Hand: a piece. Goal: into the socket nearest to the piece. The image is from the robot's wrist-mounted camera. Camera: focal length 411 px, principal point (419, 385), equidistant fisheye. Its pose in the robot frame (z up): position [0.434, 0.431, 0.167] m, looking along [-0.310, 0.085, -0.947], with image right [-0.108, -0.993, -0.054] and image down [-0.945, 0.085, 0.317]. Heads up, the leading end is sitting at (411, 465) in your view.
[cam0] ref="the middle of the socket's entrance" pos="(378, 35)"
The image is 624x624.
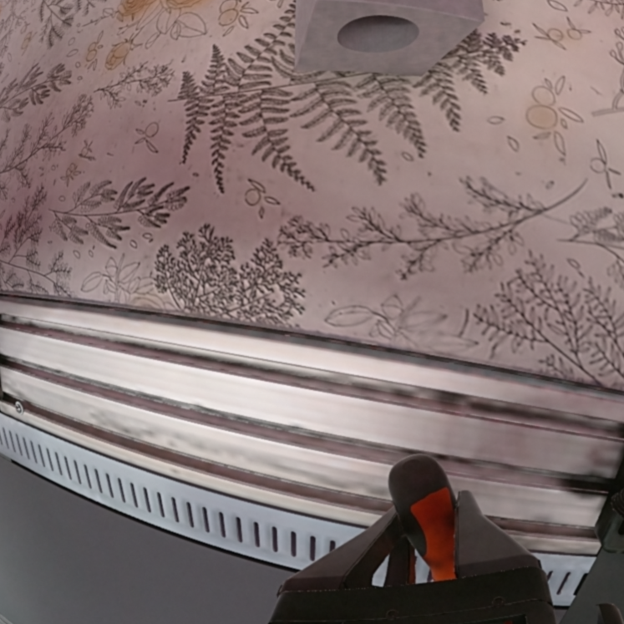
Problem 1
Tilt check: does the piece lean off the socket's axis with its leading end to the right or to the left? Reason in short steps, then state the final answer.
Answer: Leading end at (411, 465)
50 mm back along its center line: (443, 551)
If it were straight, that would be at (419, 567)
The difference has a component of 25.8 px to the right
At about 2.36 px/mm, that's 25.8 / 2.36 = 10.9 mm
Its back end leans asin(10.9 / 50) = 13° that way, so its leading end points to the left
Final answer: Left
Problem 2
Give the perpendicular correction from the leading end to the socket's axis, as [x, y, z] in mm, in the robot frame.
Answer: [0.1, 1.8, 0.8]
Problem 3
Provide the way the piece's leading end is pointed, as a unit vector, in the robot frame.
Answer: [0.98, 0.15, 0.16]
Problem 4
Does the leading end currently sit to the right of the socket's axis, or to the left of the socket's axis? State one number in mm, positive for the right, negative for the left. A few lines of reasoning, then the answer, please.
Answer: Leading end at (411, 465), socket at (378, 35)
Gap along the axis ≈ 148.6 mm
Pushed straight in, it lands at (384, 35)
Its miss has a component of 5.9 px to the right
Scale that way ≈ 3.12 px/mm
Offset = 5.9 / 3.12 = 1.9 mm
Final answer: 1.9
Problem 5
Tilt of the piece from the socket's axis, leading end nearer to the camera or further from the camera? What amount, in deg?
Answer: 8° nearer
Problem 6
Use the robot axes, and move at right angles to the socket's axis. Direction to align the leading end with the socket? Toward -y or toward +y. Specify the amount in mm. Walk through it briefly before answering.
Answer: Move to the right ≈ -1.9 mm, along [-0.05, -0.99, -0.12]
Move further from the camera ≈ -0.6 mm, along [0.01, 0.12, -0.99]
y: -1.9 × -0.99 + -0.6 × 0.12 = 1.8 mm
Final answer: 1.8 mm +y
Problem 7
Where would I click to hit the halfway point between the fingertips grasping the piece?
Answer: (434, 510)
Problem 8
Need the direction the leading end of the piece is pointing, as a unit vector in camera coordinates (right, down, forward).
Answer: [-0.26, -0.86, -0.44]
